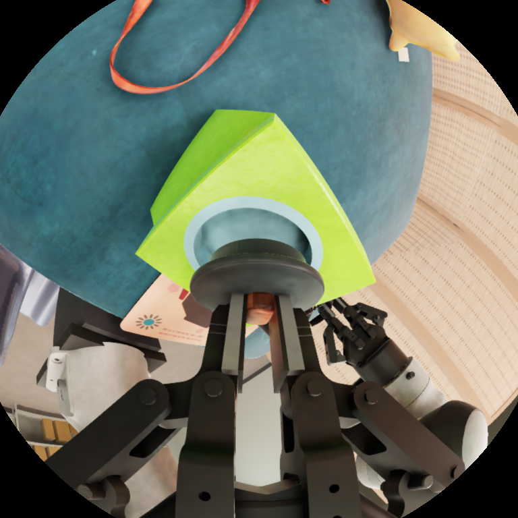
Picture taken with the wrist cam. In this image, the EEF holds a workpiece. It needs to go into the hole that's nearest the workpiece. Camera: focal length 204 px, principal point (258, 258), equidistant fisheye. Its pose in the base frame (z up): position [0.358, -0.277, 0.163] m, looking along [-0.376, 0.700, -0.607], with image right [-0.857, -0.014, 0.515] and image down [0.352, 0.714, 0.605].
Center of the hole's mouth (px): (251, 259)
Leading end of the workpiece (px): (257, 270)
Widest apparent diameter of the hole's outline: 119 px
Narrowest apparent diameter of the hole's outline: 85 px
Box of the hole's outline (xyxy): [193, 207, 312, 293]
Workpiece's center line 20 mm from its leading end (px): (256, 307)
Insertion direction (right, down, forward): [0.08, -0.71, 0.69]
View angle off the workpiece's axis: 58 degrees
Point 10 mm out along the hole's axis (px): (249, 274)
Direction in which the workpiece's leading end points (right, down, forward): [0.01, -0.82, 0.58]
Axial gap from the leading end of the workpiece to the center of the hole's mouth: 7.0 mm
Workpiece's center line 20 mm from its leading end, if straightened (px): (253, 304)
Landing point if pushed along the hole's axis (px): (258, 260)
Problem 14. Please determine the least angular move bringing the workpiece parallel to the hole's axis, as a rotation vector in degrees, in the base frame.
[7, 5, -5]
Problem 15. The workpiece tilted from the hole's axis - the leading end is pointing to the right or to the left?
Left
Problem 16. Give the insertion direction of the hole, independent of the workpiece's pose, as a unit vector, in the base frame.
[-0.58, -0.02, -0.81]
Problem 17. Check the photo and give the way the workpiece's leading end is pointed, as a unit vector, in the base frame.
[-0.51, -0.18, -0.84]
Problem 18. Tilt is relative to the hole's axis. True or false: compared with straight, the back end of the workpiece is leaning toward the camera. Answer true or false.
false
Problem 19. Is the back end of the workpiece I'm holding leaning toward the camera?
No.
